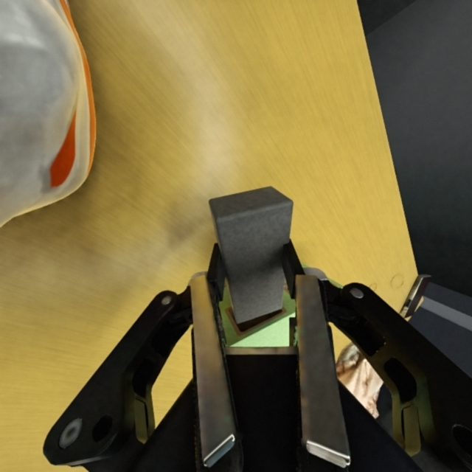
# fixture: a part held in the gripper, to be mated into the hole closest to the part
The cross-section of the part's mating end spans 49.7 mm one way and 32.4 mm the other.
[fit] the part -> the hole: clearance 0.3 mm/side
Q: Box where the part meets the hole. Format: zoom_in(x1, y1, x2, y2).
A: zoom_in(160, 150, 370, 360)
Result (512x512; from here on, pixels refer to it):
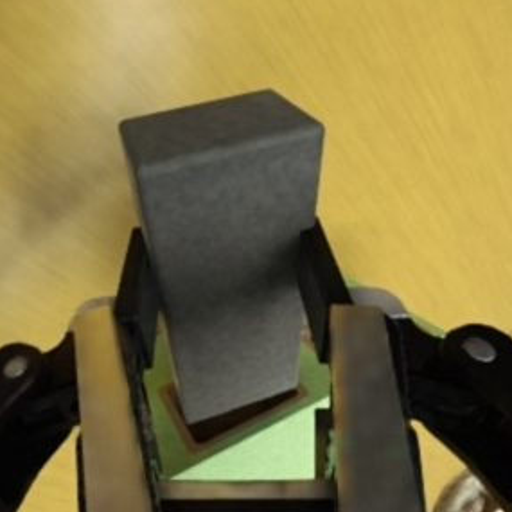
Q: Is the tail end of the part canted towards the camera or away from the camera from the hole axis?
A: Towards
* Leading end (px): [230, 374]
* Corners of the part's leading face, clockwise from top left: [169, 360], [266, 330], [298, 389], [187, 426]
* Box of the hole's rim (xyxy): [165, 349, 301, 446]
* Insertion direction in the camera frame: [0.11, 0.93, 0.36]
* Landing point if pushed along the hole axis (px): [231, 387]
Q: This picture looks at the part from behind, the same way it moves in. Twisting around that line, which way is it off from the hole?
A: Clockwise.
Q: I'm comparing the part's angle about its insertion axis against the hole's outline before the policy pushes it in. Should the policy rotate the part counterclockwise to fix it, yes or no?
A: Yes.
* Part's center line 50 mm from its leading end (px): [224, 298]
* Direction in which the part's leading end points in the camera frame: [0.11, 0.80, 0.58]
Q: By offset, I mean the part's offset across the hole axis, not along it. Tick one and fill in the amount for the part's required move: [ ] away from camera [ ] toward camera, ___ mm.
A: Toward camera, 2.7 mm
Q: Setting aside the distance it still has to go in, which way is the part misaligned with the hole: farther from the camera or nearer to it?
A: Farther
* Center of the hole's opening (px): [231, 391]
